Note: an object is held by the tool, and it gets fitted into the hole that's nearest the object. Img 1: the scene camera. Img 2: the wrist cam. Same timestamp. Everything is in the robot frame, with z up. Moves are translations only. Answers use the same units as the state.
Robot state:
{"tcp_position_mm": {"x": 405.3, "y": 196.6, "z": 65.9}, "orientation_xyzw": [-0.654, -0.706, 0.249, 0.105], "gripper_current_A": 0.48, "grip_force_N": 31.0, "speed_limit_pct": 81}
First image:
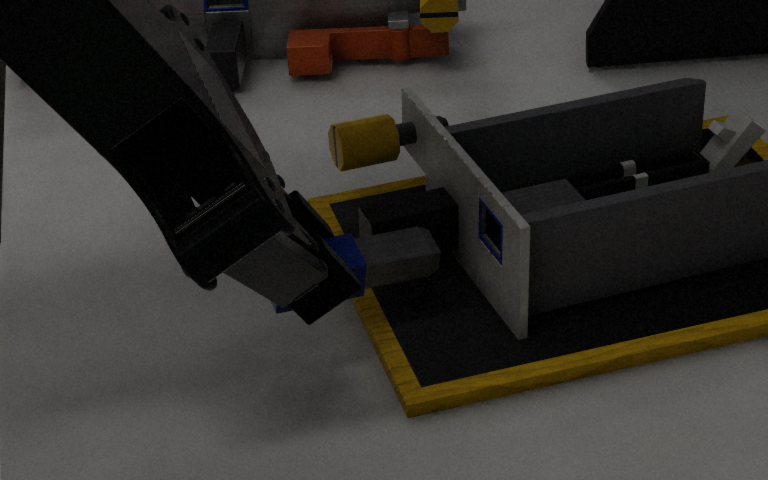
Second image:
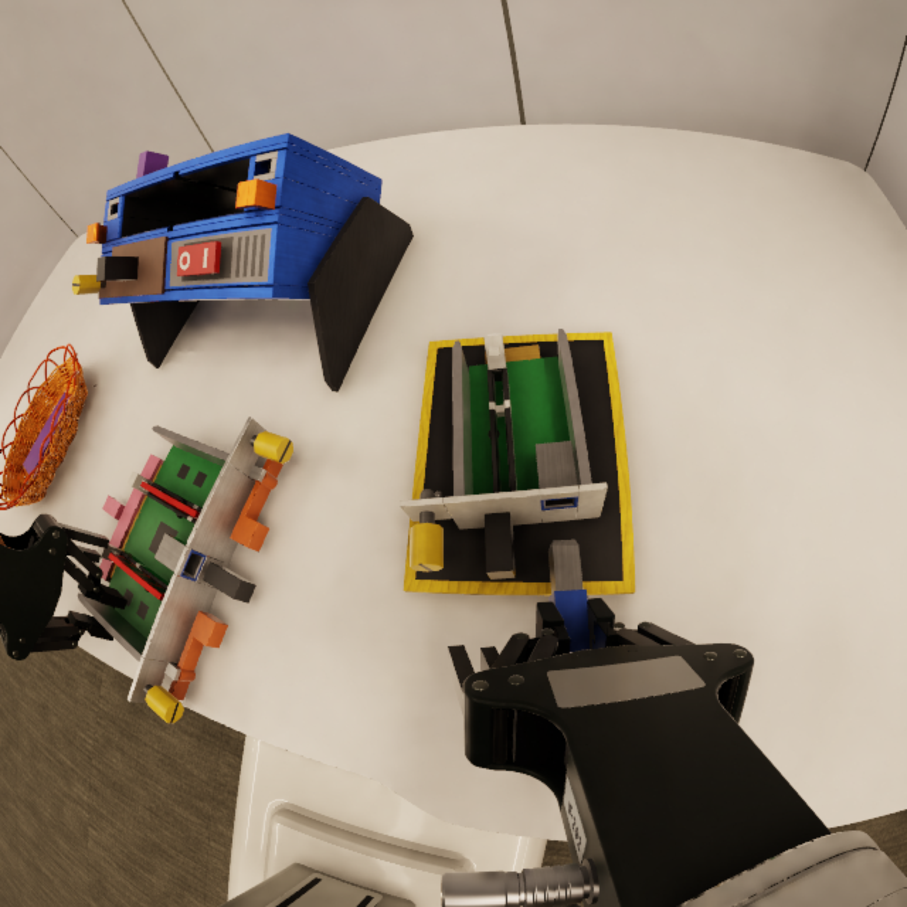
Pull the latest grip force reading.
31.0 N

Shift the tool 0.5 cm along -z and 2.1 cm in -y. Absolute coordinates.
{"x": 405.3, "y": 175.6, "z": 60.9}
